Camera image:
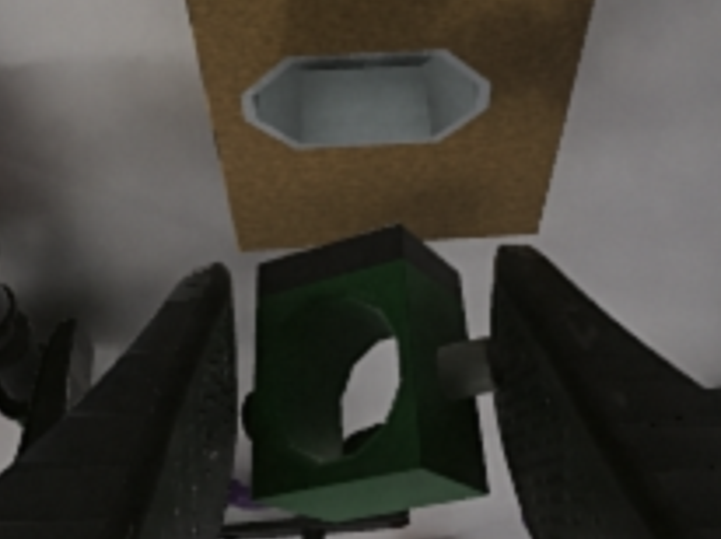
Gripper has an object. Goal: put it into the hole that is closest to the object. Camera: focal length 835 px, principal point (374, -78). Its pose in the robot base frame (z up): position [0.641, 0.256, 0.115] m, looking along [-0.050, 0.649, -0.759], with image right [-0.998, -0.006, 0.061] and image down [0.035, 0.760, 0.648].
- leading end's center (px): (361, 266)
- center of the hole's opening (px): (366, 102)
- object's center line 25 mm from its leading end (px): (372, 474)
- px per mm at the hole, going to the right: 6.0
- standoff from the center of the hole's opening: 28.3 mm
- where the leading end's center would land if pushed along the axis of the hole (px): (352, 103)
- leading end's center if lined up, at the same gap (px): (377, 264)
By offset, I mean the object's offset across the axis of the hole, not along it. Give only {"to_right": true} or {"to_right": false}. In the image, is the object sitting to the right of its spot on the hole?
{"to_right": false}
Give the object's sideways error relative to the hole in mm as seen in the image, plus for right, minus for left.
-2.4 mm
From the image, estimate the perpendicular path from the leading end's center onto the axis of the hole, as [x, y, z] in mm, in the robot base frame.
[-2.4, -0.2, 0.0]
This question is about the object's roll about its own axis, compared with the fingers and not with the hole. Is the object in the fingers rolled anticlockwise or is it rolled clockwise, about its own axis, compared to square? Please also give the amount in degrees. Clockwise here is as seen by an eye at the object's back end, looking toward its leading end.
anticlockwise, 28 degrees
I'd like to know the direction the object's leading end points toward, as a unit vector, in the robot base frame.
[0.01, -0.09, -1.00]
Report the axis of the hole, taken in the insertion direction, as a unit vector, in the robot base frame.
[0.00, 0.00, -1.00]
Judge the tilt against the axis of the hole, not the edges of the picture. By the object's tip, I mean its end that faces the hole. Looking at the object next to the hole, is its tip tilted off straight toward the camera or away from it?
Its tip is tilted off toward the camera.
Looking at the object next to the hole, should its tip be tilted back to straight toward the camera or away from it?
Its tip should be tilted back away from the camera.
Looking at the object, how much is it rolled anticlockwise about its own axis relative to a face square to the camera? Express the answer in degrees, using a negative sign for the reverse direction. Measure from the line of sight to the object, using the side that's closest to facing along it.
+27
